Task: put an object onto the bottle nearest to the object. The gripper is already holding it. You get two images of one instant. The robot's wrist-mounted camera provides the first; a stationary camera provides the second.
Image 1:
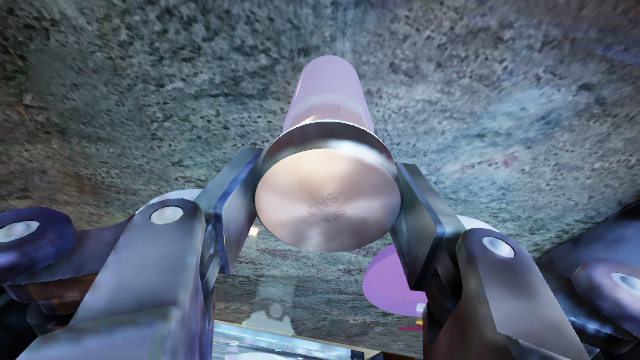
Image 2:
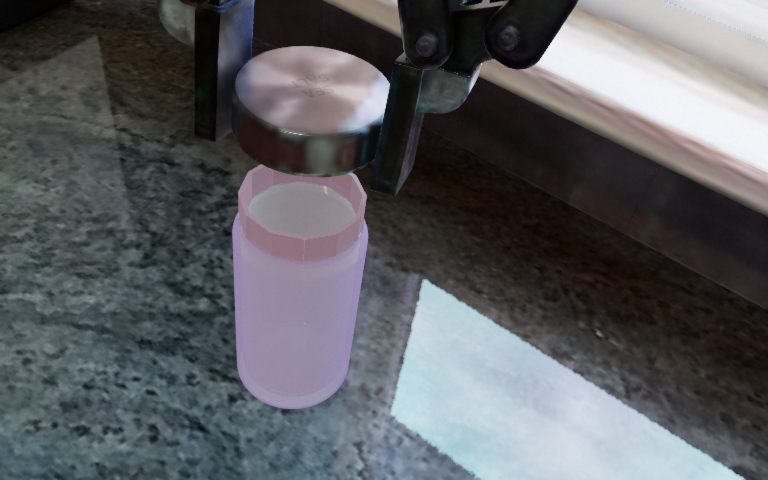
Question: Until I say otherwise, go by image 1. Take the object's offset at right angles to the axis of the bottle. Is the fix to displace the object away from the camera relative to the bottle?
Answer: Yes
